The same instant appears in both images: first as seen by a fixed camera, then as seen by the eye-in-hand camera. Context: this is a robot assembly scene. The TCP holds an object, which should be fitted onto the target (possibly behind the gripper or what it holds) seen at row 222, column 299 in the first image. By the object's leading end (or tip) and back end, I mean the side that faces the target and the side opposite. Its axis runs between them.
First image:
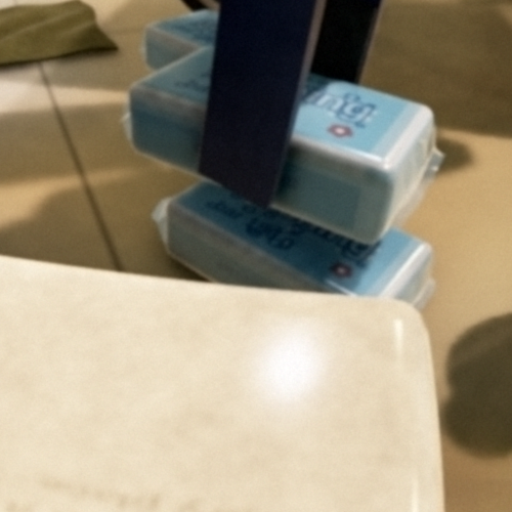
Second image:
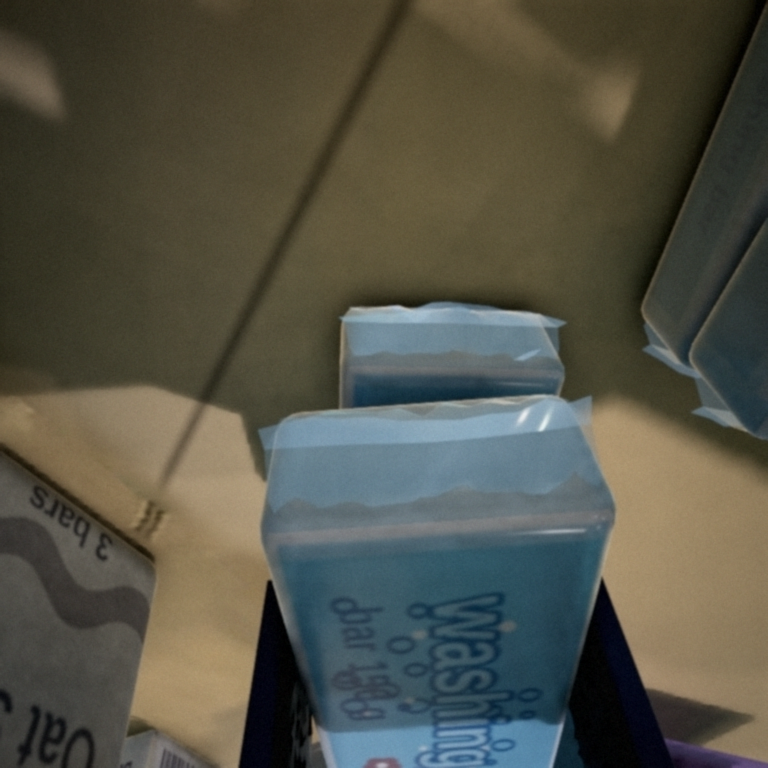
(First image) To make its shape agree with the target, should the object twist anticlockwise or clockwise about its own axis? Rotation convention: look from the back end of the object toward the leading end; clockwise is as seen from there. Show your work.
Across its leading end, its midline runs from (170, 128) to (397, 210)
Matched to the target, that would run from (179, 123) to (391, 219)
So it's rolled about 7° anticlockwise
Answer: Clockwise

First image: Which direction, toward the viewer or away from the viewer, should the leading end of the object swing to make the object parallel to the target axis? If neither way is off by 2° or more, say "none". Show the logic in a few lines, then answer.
If it were straight, the object would be seen about 59° from end-on
It's seen about 58° from end-on
Its back end leans 59 - 58 = 1° toward the viewer, so its leading end points away from the viewer
Answer: none

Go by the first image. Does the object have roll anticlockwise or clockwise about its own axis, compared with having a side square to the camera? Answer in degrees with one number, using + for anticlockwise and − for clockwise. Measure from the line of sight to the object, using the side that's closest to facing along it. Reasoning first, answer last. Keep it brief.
Across its leading end, its midline runs from (170, 128) to (397, 210)
Square to the camera, that would run from (147, 152) to (403, 178)
So it's rolled about 25° clockwise
Answer: -25

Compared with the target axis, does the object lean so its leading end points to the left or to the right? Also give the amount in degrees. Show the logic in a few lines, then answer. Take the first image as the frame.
Leading end at (275, 165)
10 mm back along its center line: (277, 141)
If it were straight, that would be at (278, 141)
The difference has a component of 0.1 px to the left
At about 2.83 px/mm, that's 0.1 / 2.83 = 0.0 mm
Its back end leans asin(0.0 / 10) = 0° that way
Answer: 0°

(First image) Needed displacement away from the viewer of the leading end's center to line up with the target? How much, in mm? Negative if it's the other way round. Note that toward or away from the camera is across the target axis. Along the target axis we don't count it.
-0.6

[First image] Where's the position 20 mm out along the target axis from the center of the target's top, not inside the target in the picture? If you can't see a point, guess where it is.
(306, 177)

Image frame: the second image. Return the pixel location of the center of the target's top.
(434, 517)

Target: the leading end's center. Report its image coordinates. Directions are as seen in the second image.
(427, 566)

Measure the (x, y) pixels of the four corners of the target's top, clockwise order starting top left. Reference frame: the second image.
(346, 369), (565, 374), (494, 617), (341, 618)

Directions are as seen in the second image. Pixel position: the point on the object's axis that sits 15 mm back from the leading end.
(434, 630)

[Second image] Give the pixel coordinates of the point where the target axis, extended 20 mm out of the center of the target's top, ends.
(444, 583)

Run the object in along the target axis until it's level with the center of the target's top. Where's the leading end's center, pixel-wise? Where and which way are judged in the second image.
(418, 490)

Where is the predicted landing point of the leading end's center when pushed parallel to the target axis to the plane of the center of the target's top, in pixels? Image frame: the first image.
(269, 217)
